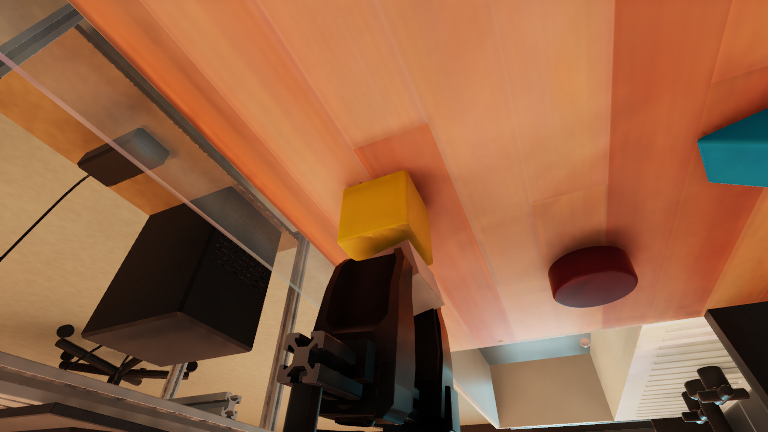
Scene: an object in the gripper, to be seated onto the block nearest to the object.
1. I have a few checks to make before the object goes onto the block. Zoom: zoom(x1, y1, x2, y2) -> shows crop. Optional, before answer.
zoom(300, 160, 490, 350)
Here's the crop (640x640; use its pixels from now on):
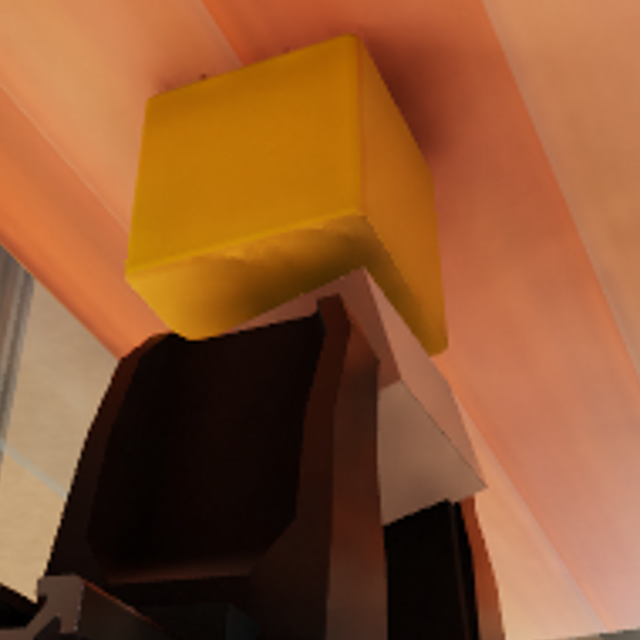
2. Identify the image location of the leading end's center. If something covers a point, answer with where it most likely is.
(295, 380)
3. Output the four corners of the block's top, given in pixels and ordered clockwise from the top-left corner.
(116, 278), (364, 212), (453, 356), (233, 404)
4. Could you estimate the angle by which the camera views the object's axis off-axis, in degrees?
58
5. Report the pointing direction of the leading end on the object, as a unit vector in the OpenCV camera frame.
[-0.22, -0.72, 0.66]
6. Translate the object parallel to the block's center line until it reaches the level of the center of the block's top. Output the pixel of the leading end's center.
(296, 333)
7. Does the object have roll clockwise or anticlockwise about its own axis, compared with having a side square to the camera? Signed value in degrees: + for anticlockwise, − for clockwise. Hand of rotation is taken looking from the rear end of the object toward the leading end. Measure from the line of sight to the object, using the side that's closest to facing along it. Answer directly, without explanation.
16
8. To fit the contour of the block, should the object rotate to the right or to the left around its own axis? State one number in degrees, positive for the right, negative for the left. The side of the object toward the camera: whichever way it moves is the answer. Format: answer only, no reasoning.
1
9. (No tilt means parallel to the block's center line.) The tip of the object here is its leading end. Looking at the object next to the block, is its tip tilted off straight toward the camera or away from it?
Its tip is tilted off away from the camera.
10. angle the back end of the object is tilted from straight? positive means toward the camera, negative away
+2°
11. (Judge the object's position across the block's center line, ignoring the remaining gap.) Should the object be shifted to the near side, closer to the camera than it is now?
Yes
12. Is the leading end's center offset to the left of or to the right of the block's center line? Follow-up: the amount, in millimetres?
0.6 mm right
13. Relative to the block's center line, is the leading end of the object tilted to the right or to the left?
left
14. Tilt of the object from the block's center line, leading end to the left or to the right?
left
